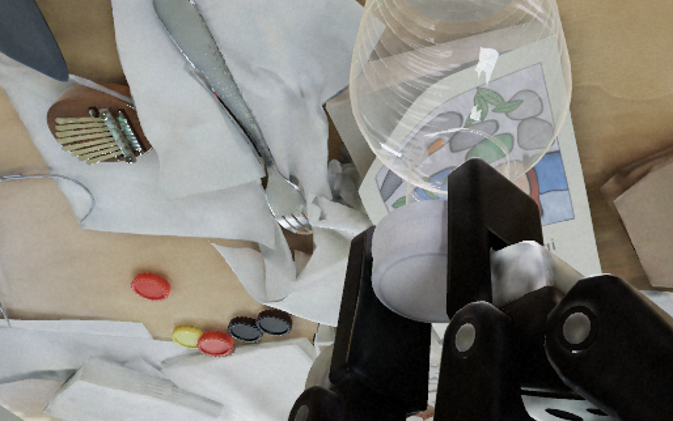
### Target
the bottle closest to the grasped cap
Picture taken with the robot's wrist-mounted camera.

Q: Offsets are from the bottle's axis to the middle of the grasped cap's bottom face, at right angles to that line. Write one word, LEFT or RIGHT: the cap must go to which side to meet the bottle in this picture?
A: RIGHT
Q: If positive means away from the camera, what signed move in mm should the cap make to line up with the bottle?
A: -2.7 mm
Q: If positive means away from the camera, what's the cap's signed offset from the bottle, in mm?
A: +2.7 mm
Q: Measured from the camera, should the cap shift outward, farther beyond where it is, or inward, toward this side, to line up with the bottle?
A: Inward
